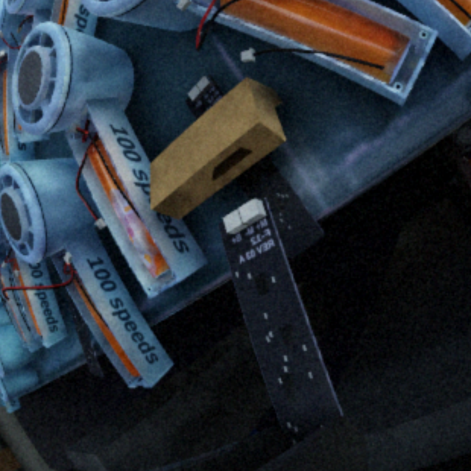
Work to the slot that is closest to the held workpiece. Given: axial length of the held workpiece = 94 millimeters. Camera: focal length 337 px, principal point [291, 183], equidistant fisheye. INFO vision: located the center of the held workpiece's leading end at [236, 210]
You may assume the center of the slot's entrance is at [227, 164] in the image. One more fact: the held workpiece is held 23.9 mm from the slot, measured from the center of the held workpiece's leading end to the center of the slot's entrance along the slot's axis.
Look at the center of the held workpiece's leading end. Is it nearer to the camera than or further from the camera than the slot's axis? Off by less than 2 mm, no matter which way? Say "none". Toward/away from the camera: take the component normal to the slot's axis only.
Nearer

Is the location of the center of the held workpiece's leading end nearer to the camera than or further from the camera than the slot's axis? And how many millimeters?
Nearer, 6 mm

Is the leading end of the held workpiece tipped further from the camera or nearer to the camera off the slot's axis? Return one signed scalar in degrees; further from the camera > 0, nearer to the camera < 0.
-8

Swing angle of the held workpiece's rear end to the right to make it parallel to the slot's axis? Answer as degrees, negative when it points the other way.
-4

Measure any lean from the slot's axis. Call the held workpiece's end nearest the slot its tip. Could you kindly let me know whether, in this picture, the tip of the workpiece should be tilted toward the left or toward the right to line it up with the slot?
The tip should be tilted toward the right.

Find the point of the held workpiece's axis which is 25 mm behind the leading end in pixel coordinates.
[260, 287]

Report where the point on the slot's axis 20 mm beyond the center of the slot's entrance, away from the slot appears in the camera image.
[237, 209]

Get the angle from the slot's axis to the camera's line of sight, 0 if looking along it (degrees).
49°

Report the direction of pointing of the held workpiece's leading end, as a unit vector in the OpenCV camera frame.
[-0.32, -0.84, 0.43]

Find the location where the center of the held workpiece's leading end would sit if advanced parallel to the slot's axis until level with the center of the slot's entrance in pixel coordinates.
[225, 153]

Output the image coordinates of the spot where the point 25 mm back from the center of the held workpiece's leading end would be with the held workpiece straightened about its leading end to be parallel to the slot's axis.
[254, 285]
